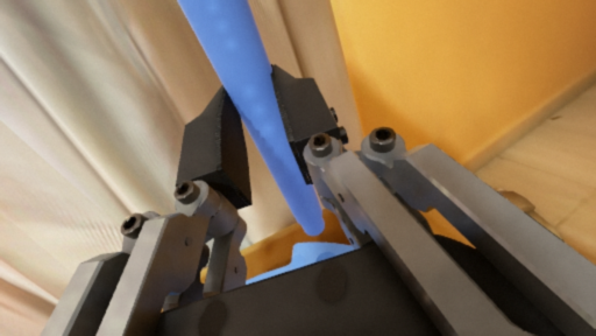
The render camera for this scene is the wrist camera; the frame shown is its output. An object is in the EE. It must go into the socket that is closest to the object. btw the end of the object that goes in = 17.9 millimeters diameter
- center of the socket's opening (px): (326, 261)
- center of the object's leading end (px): (314, 226)
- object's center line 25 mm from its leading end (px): (307, 210)
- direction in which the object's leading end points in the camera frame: [0.26, 0.64, 0.72]
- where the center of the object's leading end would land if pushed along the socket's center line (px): (323, 247)

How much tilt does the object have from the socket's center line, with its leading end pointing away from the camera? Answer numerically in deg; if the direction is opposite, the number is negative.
12

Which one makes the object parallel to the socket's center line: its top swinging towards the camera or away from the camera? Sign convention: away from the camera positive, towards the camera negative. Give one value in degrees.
12

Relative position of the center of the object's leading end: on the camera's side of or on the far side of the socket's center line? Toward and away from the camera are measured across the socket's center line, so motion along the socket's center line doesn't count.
far side

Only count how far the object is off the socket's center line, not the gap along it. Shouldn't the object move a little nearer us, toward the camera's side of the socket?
Yes
